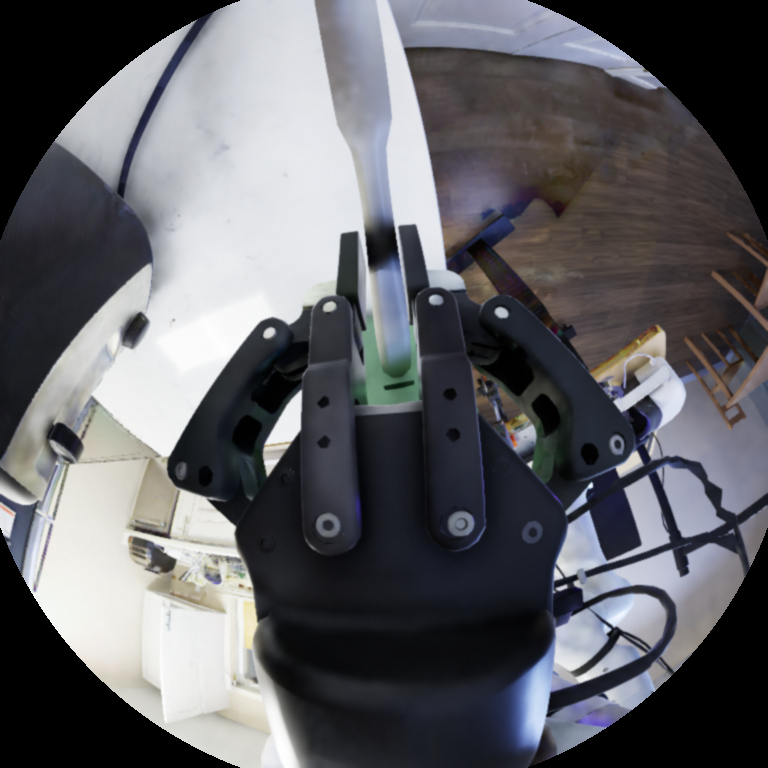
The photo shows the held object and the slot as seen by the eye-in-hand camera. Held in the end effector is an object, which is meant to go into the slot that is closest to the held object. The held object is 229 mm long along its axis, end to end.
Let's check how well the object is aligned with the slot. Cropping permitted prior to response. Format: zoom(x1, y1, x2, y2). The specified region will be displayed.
zoom(350, 300, 470, 420)
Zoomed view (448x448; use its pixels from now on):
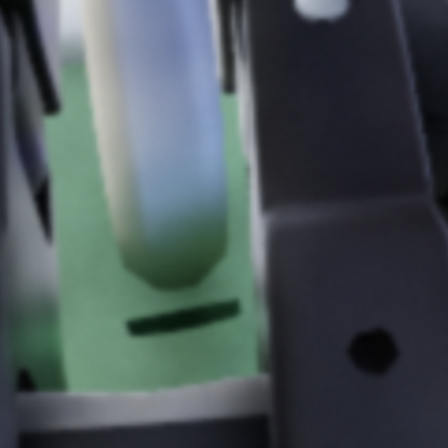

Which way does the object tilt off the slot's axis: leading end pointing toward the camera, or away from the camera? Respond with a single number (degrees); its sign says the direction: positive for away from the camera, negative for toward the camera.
1

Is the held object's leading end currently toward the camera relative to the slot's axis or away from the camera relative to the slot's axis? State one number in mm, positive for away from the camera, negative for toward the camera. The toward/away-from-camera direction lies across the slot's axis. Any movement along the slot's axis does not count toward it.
5.5

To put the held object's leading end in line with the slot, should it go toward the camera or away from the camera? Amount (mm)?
5.5 mm toward

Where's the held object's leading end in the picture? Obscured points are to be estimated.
[177, 284]

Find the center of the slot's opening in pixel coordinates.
[183, 319]

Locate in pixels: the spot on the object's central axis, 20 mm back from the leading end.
[166, 190]

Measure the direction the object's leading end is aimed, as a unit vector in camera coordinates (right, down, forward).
[0.11, 0.66, 0.74]

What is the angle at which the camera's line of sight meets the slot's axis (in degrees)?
42

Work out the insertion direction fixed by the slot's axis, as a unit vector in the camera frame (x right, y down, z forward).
[0.21, 0.65, 0.73]

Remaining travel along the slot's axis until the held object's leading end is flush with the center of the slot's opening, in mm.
2.3 mm

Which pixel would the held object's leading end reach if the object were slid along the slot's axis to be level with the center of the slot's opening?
[179, 294]

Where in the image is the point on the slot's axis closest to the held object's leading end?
[180, 310]
